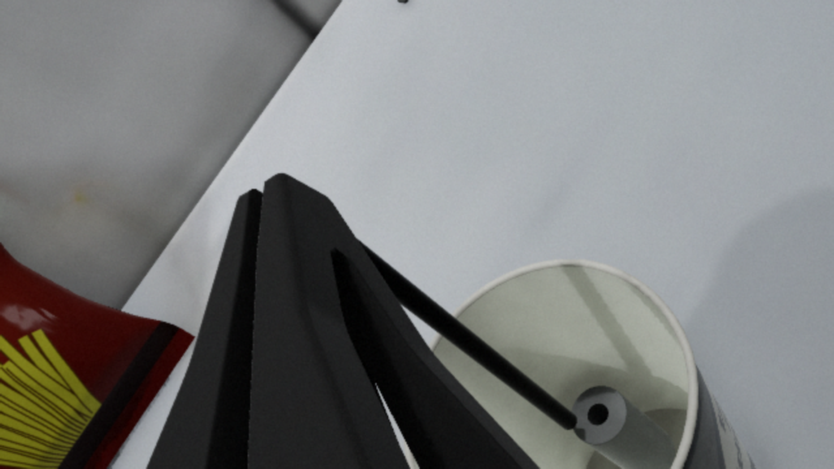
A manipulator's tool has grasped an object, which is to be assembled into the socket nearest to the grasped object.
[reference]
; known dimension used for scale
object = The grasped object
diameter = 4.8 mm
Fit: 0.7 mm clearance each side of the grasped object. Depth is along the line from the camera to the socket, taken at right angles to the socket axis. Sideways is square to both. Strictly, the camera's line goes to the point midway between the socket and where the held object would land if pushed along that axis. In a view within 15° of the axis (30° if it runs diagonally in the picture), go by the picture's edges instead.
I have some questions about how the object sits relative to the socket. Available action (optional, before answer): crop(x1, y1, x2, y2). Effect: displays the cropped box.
crop(480, 309, 640, 469)
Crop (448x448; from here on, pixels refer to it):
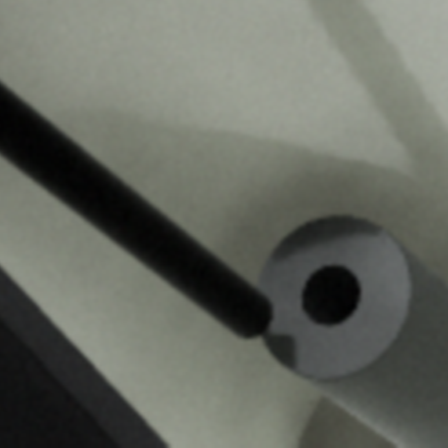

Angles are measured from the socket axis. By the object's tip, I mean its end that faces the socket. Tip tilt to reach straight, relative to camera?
2° toward the camera.

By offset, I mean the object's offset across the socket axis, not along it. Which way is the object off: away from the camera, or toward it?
away

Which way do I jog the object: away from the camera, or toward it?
toward
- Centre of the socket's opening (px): (330, 295)
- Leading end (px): (249, 314)
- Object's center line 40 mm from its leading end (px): (55, 162)
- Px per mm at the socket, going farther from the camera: 9.2
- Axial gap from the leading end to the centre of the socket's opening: 6.3 mm
